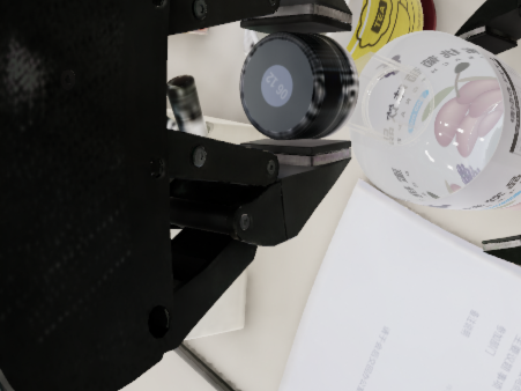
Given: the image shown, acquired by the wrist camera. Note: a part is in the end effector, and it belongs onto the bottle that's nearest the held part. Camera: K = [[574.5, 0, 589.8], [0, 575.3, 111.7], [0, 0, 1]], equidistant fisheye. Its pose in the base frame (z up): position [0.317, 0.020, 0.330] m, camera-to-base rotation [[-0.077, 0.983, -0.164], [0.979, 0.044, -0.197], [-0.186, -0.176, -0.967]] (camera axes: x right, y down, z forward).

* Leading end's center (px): (315, 86)
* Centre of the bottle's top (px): (367, 93)
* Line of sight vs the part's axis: 34°
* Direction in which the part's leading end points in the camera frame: [0.11, -0.03, 0.99]
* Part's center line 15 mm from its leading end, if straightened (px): (285, 75)
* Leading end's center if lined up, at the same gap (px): (351, 86)
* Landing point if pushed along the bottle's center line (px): (332, 92)
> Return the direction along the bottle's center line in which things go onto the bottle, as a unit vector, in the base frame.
[0.00, 0.00, -1.00]
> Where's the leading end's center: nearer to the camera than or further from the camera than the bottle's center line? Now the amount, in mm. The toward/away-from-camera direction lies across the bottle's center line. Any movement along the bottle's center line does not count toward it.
13.5 mm further
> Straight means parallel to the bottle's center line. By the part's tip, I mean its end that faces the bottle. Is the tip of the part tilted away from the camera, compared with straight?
Yes
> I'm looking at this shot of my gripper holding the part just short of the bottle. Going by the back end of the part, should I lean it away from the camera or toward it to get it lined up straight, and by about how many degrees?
Away from the camera, 8°
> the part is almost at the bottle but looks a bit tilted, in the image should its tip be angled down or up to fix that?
its tip should be angled down.
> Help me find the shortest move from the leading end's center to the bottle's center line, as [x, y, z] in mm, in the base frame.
[-0.1, 14.0, 0.0]
